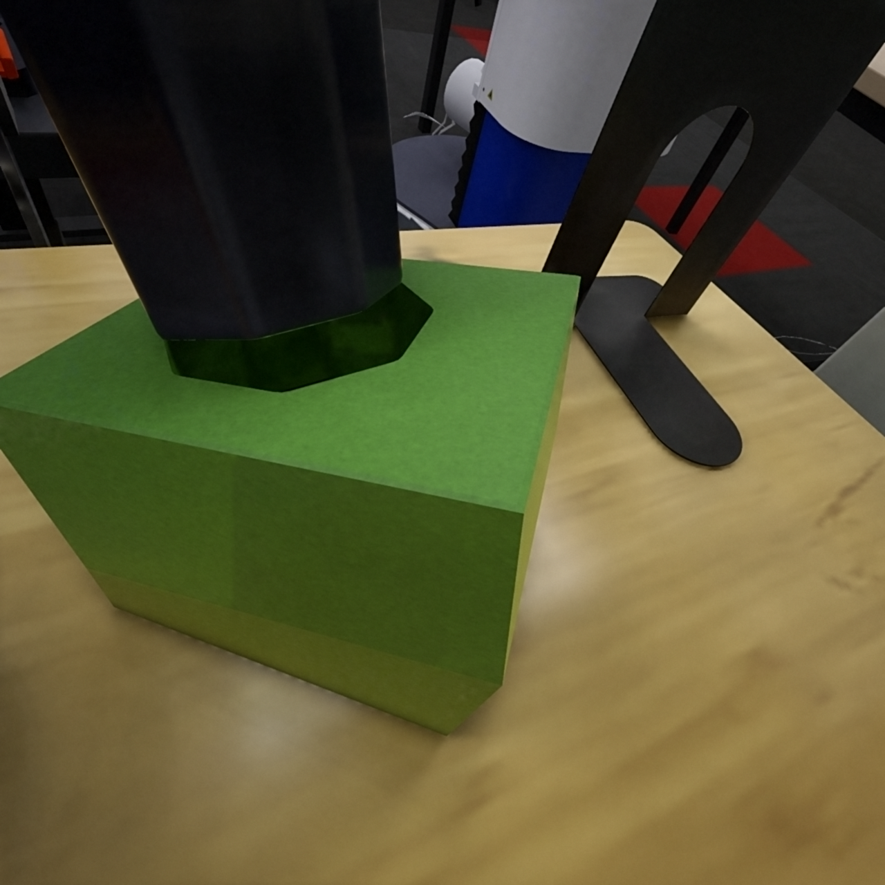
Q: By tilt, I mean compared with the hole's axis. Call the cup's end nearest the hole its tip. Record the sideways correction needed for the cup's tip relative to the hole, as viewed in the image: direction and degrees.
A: Left, 3.1°
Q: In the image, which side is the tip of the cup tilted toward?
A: Right
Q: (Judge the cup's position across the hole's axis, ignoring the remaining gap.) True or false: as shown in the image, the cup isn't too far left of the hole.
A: False
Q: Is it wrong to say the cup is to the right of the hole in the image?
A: Yes
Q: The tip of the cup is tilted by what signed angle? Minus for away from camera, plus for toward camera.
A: +10.1°
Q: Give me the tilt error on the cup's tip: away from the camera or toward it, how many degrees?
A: Toward the camera, 10.1°
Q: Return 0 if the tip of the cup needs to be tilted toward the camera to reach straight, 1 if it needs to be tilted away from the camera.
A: 1
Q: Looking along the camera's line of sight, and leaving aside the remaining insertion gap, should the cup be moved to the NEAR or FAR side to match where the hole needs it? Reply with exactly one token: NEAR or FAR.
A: FAR
